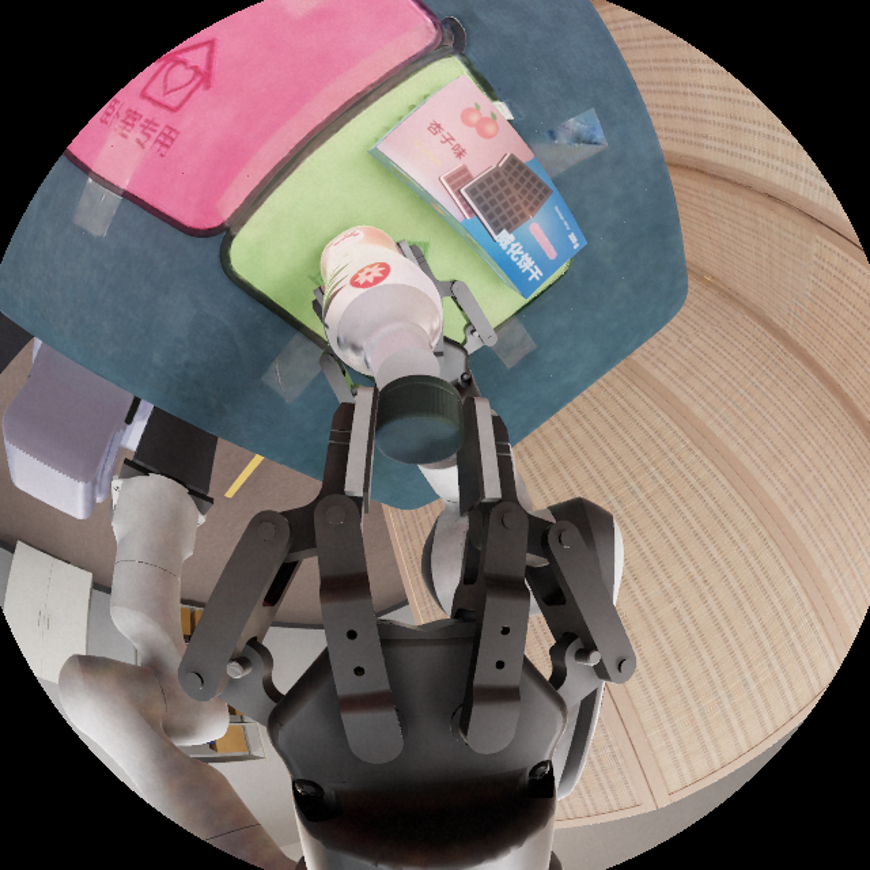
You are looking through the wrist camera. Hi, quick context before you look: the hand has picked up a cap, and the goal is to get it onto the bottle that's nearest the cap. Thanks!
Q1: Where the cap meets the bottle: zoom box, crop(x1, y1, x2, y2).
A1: crop(340, 300, 500, 460)
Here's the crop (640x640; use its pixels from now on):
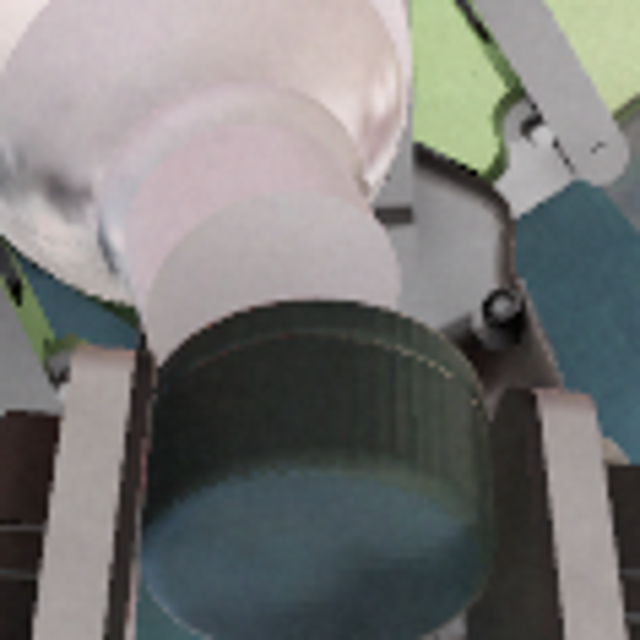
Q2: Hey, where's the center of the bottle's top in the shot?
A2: [274, 307]
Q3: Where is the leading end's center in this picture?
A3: [315, 418]
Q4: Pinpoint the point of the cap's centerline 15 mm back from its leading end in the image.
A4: [316, 552]
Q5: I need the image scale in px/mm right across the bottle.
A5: 9.8
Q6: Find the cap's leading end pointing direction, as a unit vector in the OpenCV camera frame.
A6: [-0.04, -0.82, 0.57]
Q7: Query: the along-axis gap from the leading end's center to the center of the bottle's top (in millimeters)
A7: 17.1 mm
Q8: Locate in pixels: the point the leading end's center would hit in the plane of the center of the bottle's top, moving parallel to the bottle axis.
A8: [271, 310]
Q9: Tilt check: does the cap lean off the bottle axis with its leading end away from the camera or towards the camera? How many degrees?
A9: Towards, 3°
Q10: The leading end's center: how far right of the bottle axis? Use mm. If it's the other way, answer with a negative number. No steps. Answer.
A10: -0.5
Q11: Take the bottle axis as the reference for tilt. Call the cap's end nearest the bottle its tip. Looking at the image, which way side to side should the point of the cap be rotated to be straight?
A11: Left
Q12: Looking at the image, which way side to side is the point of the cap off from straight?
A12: Right
